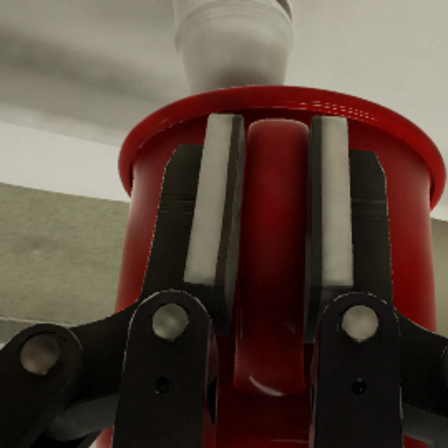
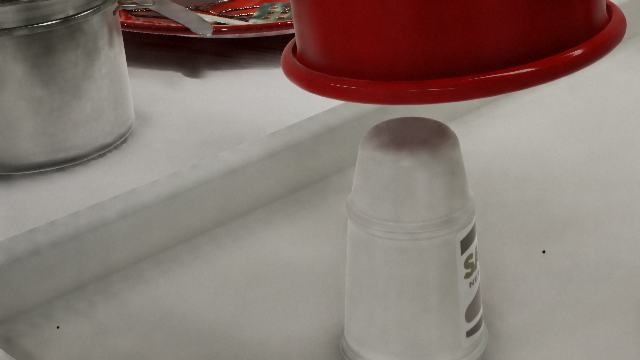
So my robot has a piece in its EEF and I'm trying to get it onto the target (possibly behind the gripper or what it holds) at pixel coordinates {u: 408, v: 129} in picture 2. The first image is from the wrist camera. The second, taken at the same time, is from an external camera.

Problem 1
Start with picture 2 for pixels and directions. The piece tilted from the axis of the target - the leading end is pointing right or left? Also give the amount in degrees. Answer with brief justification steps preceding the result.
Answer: Leading end at [450, 49]
10 mm back along its center line: [446, 13]
If it were straight, that would be at [450, 13]
The difference has a component of 3.3 px left
At about 3.78 px/mm, that's 3.3 / 3.78 = 0.9 mm
Its rear end leans asin(0.9 / 10) = 5° that way, so its leading end points right
Answer: right, 5°
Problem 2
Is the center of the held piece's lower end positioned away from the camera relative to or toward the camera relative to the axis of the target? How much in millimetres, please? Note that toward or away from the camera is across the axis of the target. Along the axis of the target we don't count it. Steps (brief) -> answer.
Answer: Picture 2: leading end at [450, 49], target at [408, 129]
Picture 1: leading end at [282, 173], target at [237, 105]
Let g be the gap along the axis, d the offset away from picture 2's camera, and s the offset to the right in picture 2
s ≈ 12.1 mm
In picture 2 it looks 21.2 mm out along the axis: 0.92 g + 0.39 d - 0.01 s = 21.2
In picture 1 it looks 19.8 mm out along the axis: 0.84 g - 0.53 d - 0.13 s = 19.8
Solving: g = 24.1 mm, d = -2.2 mm
Answer: toward, 2.2 mm
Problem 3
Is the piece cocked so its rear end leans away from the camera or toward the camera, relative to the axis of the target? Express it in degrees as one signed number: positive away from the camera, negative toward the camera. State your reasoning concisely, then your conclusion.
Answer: If it were straight, the piece would be seen about 71° from end-on
It's seen about 73° from end-on
Its rear end leans 73 - 71 = 2° away from the camera, so its leading end points toward the camera
Answer: 2
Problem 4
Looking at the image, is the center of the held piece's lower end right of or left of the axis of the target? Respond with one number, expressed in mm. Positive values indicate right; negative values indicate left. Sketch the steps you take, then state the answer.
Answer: Leading end at [450, 49], target at [408, 129]
Gap along the axis ≈ 24.1 mm
Pushed straight on, it lands at [452, 131]
Its miss has a component of 43.3 px right
Scale that way ≈ 3.58 px/mm
Offset = 43.3 / 3.58 = 12.1 mm
Answer: 12.1
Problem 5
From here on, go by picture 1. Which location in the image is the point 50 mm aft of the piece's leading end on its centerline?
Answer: [274, 346]
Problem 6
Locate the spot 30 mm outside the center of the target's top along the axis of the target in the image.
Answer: [239, 194]
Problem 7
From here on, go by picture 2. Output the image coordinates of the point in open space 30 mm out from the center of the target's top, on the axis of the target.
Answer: [405, 27]
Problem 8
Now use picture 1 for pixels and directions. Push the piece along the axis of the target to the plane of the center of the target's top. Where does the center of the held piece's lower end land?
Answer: [277, 103]
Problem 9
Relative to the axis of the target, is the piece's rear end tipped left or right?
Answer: left
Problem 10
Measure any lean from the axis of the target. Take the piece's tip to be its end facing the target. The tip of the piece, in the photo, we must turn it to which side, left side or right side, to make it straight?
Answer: left
